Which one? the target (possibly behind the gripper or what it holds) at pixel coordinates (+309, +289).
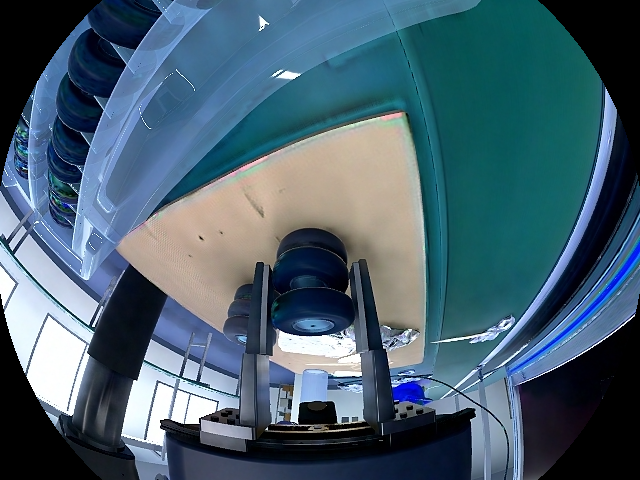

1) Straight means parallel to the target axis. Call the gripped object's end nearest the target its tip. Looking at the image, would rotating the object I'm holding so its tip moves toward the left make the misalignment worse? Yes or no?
Yes
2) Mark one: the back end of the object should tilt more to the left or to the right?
left
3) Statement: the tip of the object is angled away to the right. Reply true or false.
false
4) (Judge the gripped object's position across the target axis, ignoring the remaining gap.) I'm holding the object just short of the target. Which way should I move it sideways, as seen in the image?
Left.
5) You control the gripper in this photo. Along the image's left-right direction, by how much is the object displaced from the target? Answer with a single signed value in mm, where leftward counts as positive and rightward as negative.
-2.5 mm
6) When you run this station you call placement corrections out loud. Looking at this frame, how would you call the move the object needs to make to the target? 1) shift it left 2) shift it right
1
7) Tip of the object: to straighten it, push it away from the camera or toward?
Away
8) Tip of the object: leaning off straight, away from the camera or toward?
Toward
